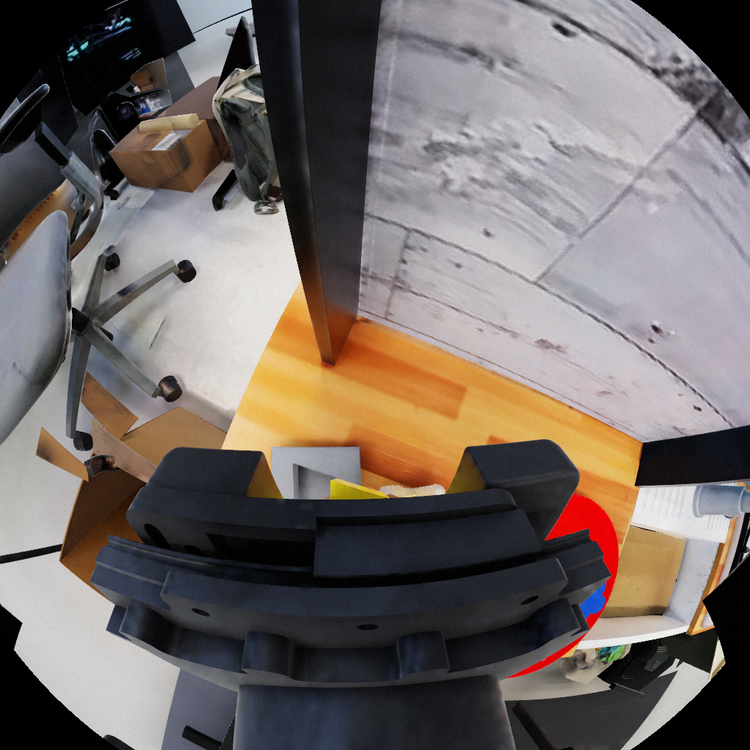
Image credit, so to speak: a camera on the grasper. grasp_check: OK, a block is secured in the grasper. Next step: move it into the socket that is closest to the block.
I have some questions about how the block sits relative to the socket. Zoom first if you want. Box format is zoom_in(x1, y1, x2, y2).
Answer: zoom_in(260, 380, 500, 620)
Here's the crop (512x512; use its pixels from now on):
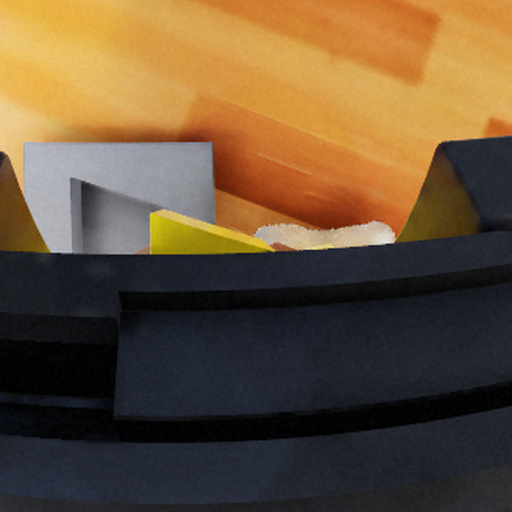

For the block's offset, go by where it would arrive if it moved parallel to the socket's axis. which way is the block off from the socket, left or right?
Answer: right

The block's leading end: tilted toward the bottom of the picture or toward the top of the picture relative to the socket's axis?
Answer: down

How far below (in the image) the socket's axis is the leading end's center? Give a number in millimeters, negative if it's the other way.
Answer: 4.6
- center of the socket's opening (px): [120, 258]
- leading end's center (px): [215, 294]
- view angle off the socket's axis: 12°
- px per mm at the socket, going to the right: 3.2
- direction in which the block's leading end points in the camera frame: [-0.05, 0.30, 0.95]
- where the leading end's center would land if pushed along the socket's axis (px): [213, 274]
